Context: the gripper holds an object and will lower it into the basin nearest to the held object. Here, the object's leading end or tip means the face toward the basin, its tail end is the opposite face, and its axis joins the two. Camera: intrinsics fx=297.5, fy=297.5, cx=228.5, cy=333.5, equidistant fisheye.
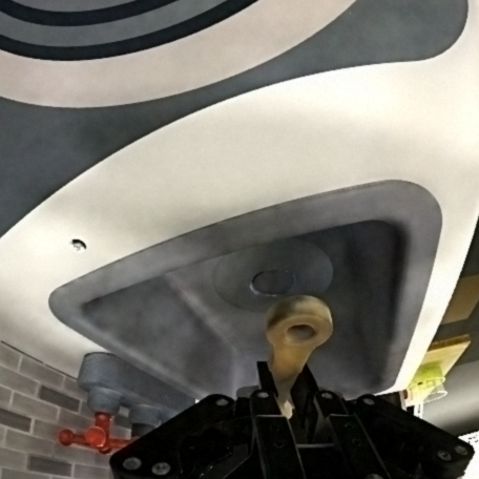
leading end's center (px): (279, 381)
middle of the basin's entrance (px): (277, 365)
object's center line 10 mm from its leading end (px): (280, 395)
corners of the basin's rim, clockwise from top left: (65, 309), (411, 211), (379, 390), (233, 411)
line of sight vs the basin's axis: 69 deg
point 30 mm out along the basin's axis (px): (280, 408)

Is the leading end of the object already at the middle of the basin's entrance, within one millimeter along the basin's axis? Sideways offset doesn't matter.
no
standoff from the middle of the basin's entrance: 14.7 mm

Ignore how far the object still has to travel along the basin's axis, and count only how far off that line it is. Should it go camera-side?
No.

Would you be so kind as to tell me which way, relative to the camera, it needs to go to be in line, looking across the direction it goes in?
Away from the camera

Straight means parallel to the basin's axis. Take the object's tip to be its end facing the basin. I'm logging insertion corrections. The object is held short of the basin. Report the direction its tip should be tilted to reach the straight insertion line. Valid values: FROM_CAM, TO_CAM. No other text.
TO_CAM
